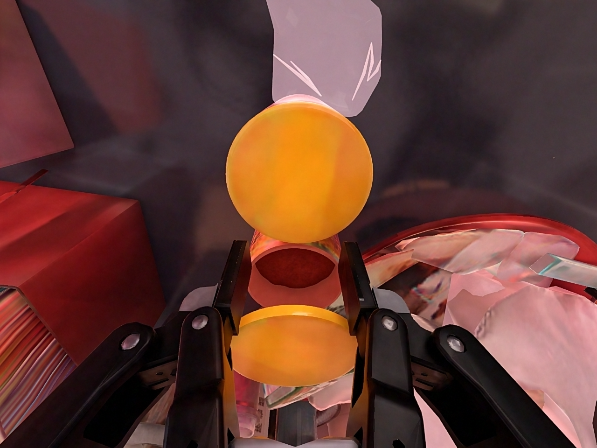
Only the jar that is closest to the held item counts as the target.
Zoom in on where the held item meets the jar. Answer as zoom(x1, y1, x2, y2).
zoom(180, 180, 380, 380)
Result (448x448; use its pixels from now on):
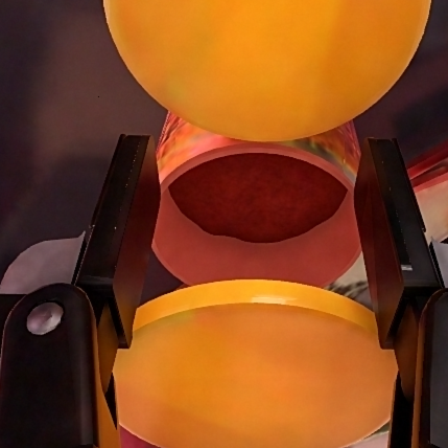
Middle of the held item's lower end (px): (253, 375)
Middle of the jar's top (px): (257, 234)
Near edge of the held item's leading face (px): (255, 279)
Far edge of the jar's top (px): (255, 303)
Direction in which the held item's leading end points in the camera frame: [-0.01, -0.54, 0.84]
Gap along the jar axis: 36 mm
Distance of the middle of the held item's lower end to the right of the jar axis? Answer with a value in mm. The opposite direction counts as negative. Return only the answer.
0
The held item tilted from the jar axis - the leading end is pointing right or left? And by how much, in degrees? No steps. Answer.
Left, 1°
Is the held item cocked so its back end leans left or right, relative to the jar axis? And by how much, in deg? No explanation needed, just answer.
Right, 1°
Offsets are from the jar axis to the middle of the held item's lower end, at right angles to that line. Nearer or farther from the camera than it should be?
farther
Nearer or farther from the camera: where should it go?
nearer
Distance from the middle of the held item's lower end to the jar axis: 5 mm
